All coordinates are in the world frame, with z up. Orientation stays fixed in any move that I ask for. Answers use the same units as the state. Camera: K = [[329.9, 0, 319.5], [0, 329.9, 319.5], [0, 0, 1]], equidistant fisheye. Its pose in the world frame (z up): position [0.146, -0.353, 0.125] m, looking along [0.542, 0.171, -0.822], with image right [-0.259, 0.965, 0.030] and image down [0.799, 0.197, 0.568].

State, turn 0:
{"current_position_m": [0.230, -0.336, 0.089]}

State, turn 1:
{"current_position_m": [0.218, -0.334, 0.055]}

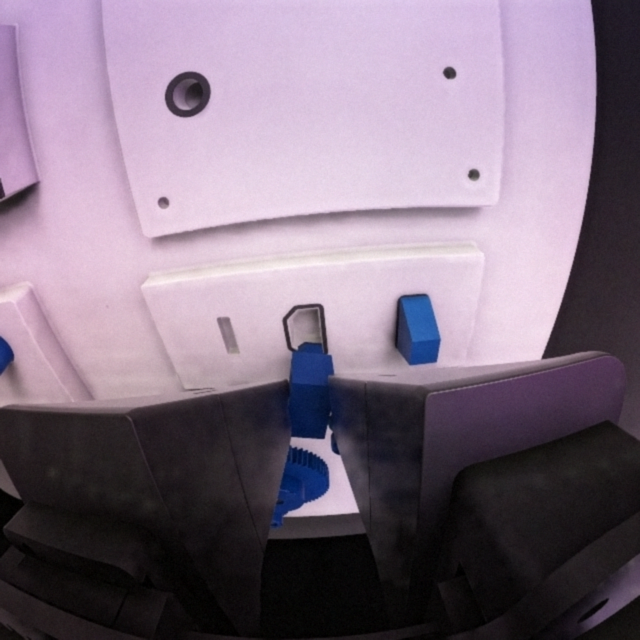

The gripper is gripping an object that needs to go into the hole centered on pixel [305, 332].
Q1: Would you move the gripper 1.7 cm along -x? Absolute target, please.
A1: [0.201, -0.334, 0.055]
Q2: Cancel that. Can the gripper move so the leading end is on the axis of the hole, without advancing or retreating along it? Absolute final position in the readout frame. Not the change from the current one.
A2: [0.209, -0.337, 0.055]
